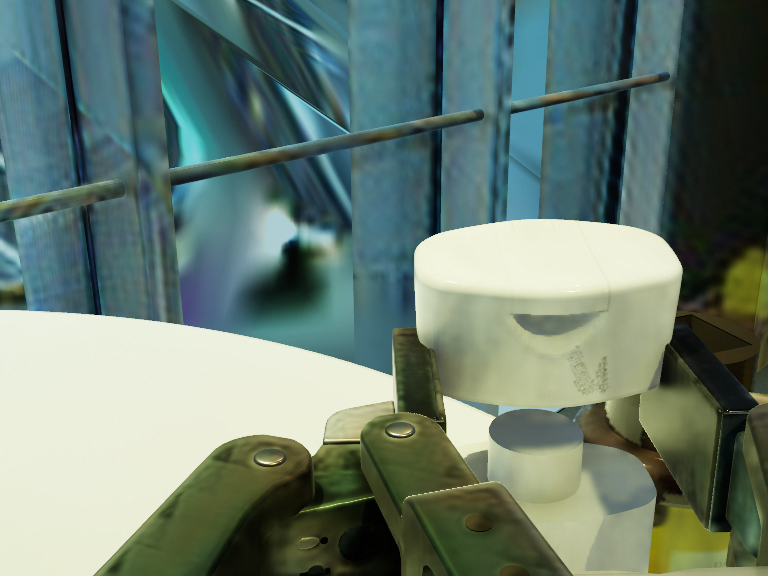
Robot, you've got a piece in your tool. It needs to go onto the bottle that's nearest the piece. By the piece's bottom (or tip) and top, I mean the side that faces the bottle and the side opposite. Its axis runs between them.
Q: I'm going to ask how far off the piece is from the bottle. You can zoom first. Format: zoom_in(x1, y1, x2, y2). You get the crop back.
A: zoom_in(338, 146, 768, 576)
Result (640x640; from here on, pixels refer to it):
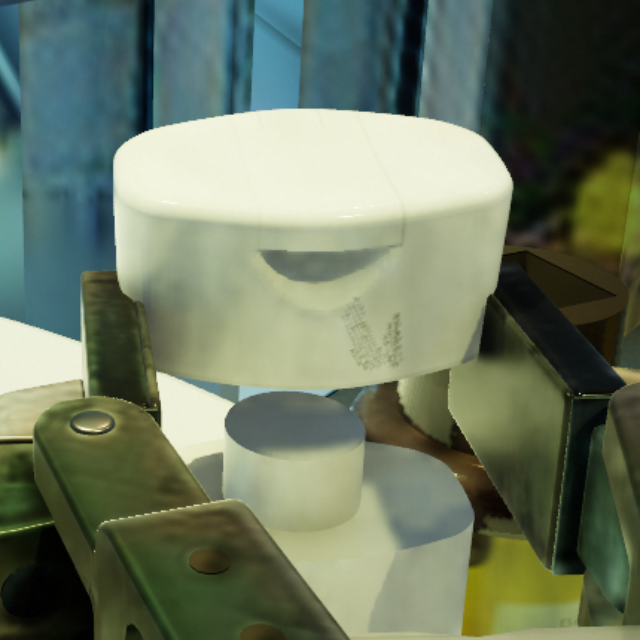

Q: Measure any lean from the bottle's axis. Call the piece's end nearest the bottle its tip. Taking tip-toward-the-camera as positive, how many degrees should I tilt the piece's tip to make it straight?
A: 8 degrees

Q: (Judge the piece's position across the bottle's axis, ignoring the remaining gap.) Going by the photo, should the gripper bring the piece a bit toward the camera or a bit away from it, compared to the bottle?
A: A bit toward the camera, 2.7 mm.

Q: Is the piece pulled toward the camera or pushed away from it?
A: pushed

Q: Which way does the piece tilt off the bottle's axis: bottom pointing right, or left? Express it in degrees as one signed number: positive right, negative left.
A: -1
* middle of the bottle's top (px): (294, 423)
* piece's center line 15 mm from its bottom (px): (305, 218)
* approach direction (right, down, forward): [0.02, 0.94, 0.34]
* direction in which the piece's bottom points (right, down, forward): [0.03, 0.88, 0.48]
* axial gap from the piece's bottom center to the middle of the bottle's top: 13.3 mm
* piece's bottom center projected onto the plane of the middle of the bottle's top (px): (294, 413)
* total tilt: 9 deg
